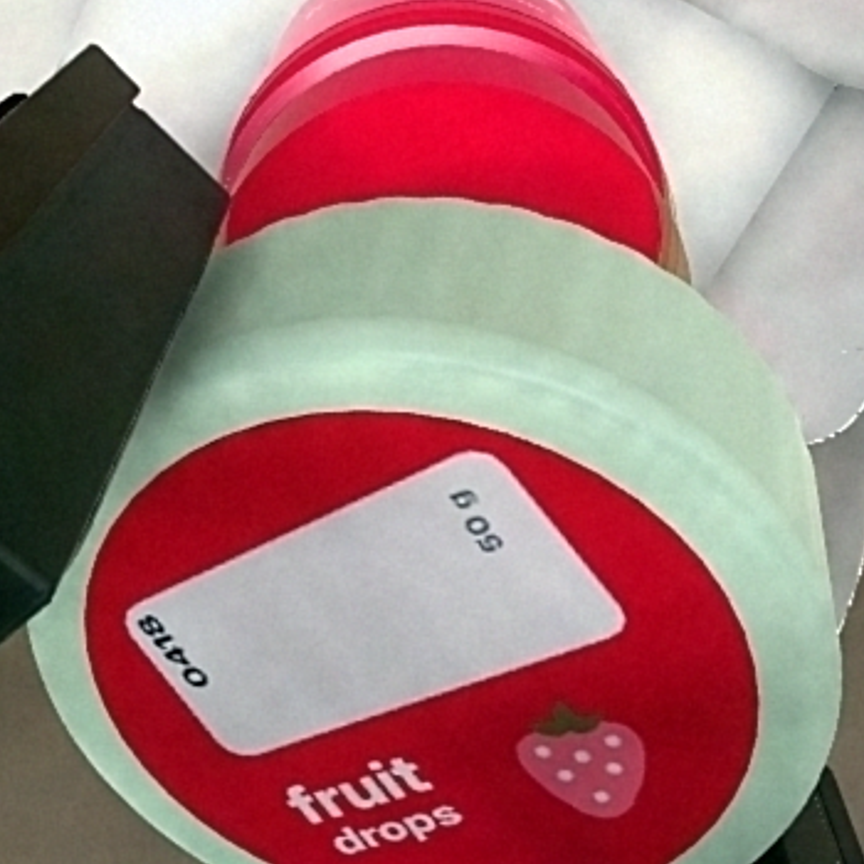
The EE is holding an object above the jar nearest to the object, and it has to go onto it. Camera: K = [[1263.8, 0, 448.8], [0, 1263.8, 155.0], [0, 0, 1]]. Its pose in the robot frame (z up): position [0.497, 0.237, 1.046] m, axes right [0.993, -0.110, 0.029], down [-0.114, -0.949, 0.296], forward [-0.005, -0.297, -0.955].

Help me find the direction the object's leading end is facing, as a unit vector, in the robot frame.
[0.19, 0.12, -0.97]

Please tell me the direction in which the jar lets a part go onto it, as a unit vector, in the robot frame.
[0.00, 0.00, -1.00]

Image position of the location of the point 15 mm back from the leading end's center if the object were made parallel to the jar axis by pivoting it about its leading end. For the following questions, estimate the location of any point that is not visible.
(457, 634)

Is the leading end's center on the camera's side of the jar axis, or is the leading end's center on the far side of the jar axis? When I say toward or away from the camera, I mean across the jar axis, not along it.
Far side

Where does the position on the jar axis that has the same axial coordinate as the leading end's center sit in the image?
(455, 458)

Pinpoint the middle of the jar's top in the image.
(447, 323)

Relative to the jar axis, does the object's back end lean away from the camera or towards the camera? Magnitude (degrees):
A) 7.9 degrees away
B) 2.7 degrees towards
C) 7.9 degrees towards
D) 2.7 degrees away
A

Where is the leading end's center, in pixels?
(450, 508)

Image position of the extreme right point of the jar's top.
(696, 308)

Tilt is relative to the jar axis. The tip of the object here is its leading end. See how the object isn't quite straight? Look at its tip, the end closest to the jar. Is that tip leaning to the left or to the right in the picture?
Right

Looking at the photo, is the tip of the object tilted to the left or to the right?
To the right.

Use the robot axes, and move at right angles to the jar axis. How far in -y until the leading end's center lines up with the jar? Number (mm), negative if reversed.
-4.3

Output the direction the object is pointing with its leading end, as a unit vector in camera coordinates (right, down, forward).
[0.15, -0.43, 0.89]

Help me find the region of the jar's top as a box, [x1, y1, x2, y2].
[198, 82, 694, 538]

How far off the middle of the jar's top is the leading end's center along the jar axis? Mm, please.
24.6 mm

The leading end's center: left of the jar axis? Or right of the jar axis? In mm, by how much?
Left, 0.6 mm

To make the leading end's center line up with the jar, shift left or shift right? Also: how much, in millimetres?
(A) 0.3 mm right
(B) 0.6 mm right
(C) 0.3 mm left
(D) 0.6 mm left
B

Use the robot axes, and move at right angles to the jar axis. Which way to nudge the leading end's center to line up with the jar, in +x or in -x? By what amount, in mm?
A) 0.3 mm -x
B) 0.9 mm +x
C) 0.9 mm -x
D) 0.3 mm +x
B

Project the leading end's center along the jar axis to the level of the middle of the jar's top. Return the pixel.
(443, 365)
